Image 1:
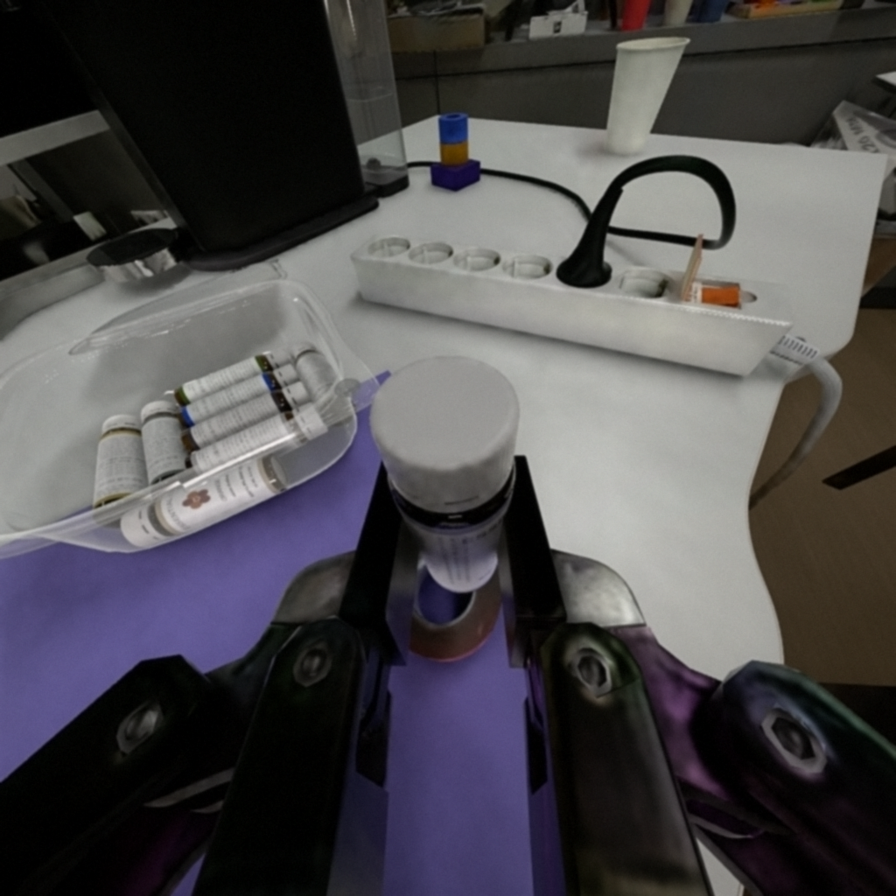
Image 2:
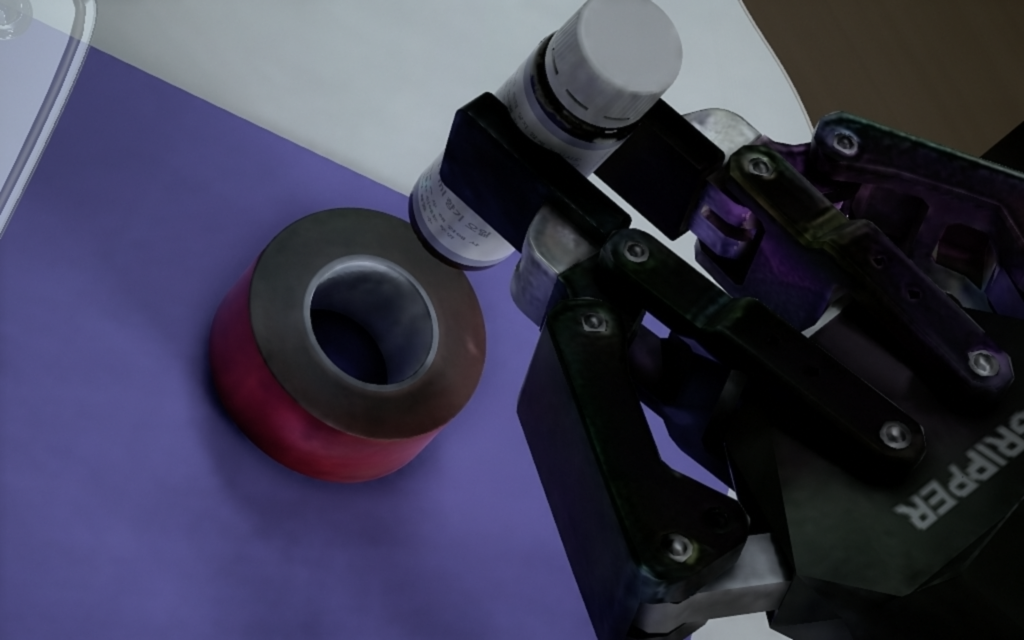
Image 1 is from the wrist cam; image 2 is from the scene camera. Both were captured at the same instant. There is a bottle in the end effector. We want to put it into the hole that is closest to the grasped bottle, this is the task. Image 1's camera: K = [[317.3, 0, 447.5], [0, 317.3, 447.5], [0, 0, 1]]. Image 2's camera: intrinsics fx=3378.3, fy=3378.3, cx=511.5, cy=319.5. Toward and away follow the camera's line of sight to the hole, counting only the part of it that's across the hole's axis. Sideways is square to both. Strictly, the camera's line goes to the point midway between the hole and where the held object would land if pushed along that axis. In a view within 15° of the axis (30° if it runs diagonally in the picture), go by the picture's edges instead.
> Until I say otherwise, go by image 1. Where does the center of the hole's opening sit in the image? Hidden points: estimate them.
[441, 587]
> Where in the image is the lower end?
[461, 556]
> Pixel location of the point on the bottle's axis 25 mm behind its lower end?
[458, 531]
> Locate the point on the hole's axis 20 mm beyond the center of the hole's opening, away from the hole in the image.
[436, 576]
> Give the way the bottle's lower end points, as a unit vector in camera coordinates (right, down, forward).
[0.07, 0.56, 0.82]
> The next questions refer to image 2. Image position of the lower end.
[460, 219]
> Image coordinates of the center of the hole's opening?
[372, 322]
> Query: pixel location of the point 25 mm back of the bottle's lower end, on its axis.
[512, 165]
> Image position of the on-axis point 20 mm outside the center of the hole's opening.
[410, 282]
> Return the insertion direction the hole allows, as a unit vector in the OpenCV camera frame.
[-0.41, 0.39, 0.83]
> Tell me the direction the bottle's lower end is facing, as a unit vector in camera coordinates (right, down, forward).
[-0.41, 0.39, 0.83]
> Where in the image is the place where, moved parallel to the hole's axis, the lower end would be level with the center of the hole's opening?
[396, 287]
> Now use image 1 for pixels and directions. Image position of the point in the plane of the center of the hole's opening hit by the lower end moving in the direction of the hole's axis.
[464, 579]
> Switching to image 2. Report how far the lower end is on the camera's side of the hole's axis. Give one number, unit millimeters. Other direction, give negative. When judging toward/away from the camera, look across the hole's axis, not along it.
-10.1
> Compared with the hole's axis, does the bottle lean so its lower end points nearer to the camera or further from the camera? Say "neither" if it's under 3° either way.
neither
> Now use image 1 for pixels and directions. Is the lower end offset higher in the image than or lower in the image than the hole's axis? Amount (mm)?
Higher, 3.1 mm
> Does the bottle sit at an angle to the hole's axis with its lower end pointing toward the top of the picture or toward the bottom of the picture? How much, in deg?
Up, 0.2°
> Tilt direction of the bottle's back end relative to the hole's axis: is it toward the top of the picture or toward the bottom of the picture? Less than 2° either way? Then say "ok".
ok
